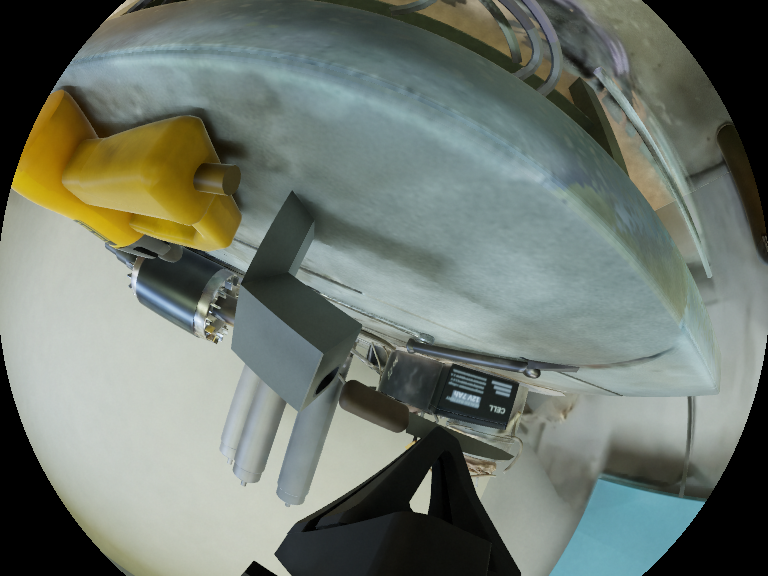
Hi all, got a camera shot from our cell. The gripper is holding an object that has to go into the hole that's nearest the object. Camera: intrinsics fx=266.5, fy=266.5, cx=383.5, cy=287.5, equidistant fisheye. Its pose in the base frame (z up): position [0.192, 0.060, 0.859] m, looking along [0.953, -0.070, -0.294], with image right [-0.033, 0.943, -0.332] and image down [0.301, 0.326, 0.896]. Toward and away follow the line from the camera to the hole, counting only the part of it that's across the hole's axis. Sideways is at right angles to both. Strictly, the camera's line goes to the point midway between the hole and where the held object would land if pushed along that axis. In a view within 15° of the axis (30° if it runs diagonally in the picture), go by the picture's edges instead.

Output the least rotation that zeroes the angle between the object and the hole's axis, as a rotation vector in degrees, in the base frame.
[6, -6, 23]
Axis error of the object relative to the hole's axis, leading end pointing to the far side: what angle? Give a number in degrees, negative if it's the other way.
-22
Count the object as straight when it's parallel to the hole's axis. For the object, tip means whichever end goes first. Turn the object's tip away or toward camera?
away
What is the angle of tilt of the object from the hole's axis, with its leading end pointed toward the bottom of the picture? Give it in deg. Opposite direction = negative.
+9
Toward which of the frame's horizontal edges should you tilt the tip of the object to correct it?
Toward the top edge
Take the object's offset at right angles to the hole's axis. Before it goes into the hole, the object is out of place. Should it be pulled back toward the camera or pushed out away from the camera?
Pushed out
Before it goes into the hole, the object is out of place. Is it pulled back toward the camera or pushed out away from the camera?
Pulled back
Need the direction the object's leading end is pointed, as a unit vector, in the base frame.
[-0.30, -0.94, -0.15]
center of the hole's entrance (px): x=327, y=380
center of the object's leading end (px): x=342, y=390
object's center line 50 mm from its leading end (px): x=434, y=432
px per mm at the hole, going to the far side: 0.5
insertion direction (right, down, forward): [-0.82, -0.52, 0.24]
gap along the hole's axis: 8.4 mm
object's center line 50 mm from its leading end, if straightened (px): x=442, y=455
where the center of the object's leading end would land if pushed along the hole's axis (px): x=326, y=379
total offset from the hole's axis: 3.2 mm
